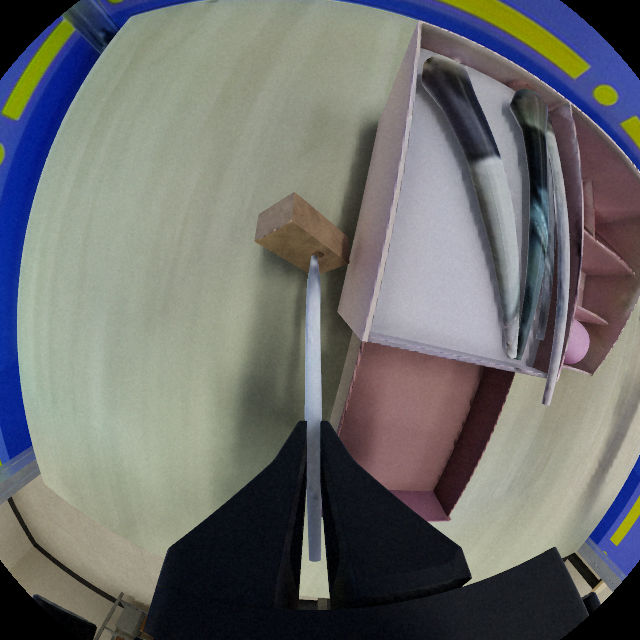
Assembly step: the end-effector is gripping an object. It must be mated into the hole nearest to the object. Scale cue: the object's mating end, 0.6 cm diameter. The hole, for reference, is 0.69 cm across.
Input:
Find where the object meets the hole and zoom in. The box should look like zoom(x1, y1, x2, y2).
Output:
zoom(270, 210, 370, 310)
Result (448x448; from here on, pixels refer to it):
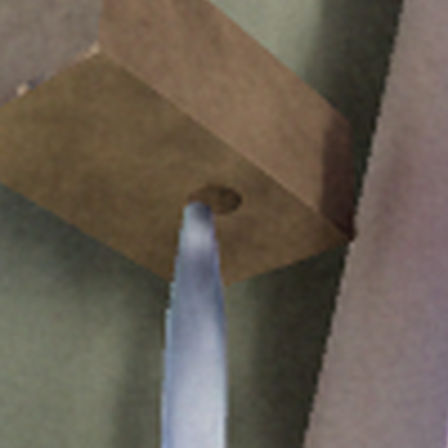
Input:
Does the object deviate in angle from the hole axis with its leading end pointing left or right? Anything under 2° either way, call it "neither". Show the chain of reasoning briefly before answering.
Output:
Leading end at (198, 211)
20 mm back along its center line: (196, 357)
If it were straight, that would be at (195, 366)
The difference has a component of 1.9 px right
At about 9.25 px/mm, that's 1.9 / 9.25 = 0.2 mm
Its tail end leans asin(0.2 / 20) = 1° that way, so its leading end points left
So: neither
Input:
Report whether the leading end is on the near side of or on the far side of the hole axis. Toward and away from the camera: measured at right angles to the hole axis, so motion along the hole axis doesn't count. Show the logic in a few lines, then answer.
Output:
Leading end at (198, 211), hole at (215, 200)
Gap along the axis ≈ 6.6 mm
Pushed straight in, it lands at (199, 164)
Its miss has a component of 35.9 px to the near side
Scale that way ≈ 4.54 px/mm
Offset = 35.9 / 4.54 = 7.9 mm
So: near side
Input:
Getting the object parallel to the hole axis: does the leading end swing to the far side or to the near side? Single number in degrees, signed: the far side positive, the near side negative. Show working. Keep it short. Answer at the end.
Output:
Leading end at (198, 211)
20 mm back along its center line: (196, 357)
If it were straight, that would be at (195, 366)
The difference has a component of 7.9 px to the near side
At about 3.97 px/mm, that's 7.9 / 3.97 = 2.0 mm
Its tail end leans asin(2.0 / 20) = 6° that way, so its leading end points to the far side
So: -6
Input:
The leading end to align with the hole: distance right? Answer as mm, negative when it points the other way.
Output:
+2.0
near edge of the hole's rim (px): (215, 185)
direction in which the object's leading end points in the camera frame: [0.00, -0.91, 0.42]
